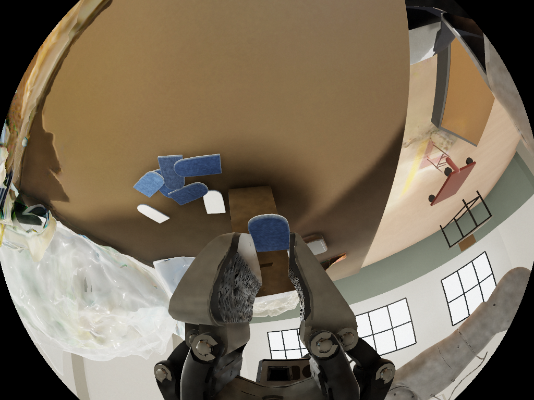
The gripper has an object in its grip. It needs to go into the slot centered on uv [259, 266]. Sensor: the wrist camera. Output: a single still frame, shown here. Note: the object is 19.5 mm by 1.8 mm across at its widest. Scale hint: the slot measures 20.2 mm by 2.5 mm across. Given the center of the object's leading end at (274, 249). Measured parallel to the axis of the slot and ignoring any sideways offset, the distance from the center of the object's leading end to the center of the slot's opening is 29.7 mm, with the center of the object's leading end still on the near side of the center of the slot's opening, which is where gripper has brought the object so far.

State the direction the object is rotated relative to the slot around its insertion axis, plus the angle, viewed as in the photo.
clockwise, 9°

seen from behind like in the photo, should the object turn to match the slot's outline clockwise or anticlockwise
anticlockwise

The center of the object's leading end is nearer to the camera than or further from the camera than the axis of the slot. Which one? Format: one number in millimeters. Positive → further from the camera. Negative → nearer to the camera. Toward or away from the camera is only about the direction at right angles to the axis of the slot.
3

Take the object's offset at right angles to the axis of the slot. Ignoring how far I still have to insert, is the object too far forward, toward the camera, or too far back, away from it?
It's too far back.

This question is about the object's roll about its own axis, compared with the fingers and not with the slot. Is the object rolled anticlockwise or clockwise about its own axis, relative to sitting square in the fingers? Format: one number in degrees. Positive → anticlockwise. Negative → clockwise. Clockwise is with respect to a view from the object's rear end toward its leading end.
2

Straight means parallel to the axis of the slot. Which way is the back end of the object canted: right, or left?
It's canted left.

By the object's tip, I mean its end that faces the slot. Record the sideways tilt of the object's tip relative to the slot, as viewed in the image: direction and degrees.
Right, 12°

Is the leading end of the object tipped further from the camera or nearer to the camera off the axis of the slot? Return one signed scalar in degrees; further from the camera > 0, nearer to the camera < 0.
3
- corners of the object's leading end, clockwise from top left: (257, 249), (291, 246), (291, 249), (257, 252)
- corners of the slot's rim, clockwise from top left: (244, 266), (273, 262), (273, 265), (245, 269)
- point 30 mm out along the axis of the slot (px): (262, 251)
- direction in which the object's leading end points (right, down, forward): [0.13, 0.59, 0.80]
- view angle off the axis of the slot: 17 degrees
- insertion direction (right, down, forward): [-0.09, 0.59, 0.80]
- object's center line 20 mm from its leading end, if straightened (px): (279, 234)
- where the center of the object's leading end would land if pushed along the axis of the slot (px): (268, 264)
